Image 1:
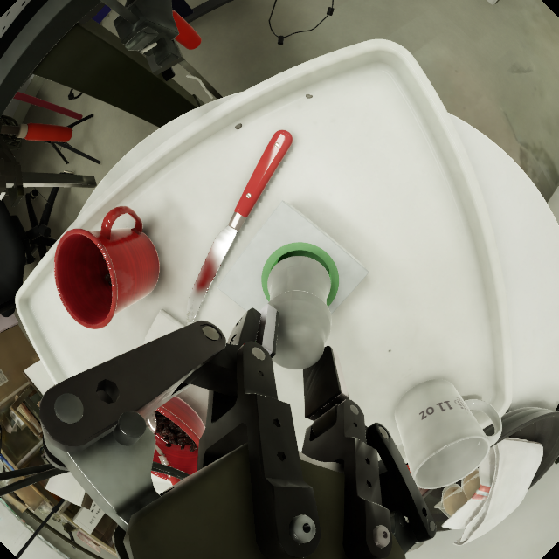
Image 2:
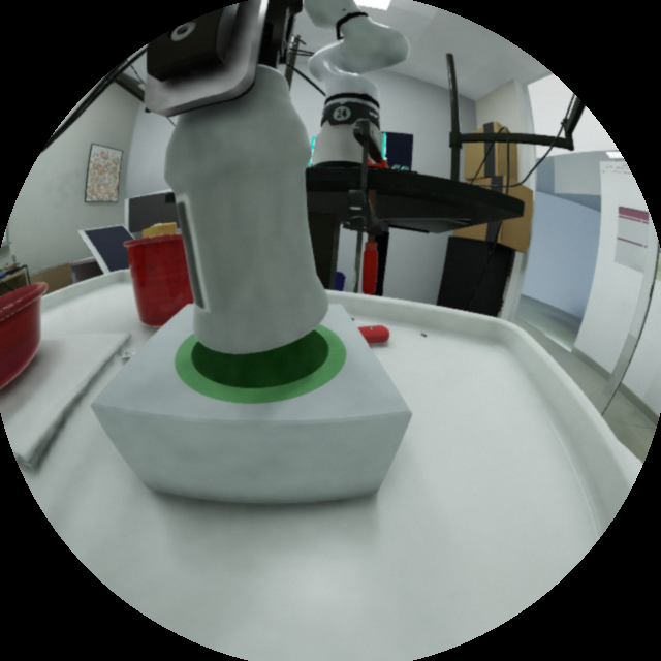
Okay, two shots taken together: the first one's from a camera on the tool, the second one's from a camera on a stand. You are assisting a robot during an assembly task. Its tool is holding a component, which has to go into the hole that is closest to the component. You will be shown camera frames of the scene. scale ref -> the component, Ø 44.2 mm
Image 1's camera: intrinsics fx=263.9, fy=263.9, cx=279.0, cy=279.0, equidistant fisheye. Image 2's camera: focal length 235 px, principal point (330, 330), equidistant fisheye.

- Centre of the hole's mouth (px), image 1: (299, 281)
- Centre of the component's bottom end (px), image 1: (299, 284)
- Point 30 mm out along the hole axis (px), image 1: (296, 292)
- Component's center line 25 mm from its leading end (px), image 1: (297, 303)
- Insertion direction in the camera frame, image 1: [0.14, -0.24, 0.96]
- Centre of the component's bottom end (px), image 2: (260, 310)
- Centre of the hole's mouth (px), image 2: (259, 345)
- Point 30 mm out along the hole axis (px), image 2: (257, 255)
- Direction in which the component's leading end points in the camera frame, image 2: [0.03, 0.82, 0.57]
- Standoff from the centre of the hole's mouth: 12.2 mm
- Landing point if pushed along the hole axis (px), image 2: (261, 344)
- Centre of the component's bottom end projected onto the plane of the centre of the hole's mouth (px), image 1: (300, 280)
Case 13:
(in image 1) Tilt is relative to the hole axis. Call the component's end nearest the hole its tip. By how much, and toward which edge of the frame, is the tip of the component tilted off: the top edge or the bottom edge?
12.2° toward the top edge
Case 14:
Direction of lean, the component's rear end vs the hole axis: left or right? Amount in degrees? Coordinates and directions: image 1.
2.4° right
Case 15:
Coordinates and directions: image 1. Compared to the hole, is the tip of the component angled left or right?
Left.
